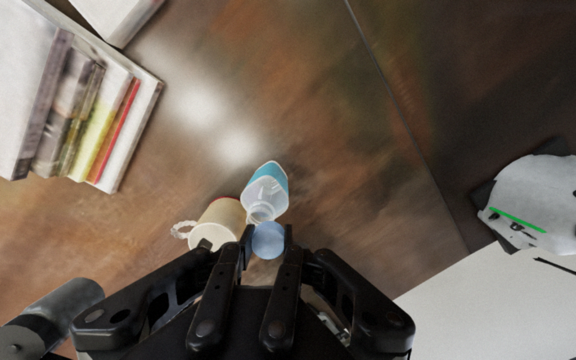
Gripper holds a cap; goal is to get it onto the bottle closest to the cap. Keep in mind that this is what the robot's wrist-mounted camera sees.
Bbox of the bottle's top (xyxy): [245, 210, 272, 233]
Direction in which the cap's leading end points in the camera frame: [-0.02, -0.11, 0.99]
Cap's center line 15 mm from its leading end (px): (268,243)
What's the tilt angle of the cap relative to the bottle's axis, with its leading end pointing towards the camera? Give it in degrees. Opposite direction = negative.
-12
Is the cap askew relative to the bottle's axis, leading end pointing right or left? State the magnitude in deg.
Right, 2°
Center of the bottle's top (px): (259,222)
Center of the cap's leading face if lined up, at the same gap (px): (257,229)
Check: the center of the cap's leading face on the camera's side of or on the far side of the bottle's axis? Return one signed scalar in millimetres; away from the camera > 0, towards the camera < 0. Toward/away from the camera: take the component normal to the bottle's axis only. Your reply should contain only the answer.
5.2
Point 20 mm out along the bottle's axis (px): (255,234)
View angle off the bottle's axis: 34°
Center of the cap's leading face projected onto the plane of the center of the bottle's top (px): (270,229)
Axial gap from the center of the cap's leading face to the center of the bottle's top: 11.3 mm
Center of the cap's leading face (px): (269,235)
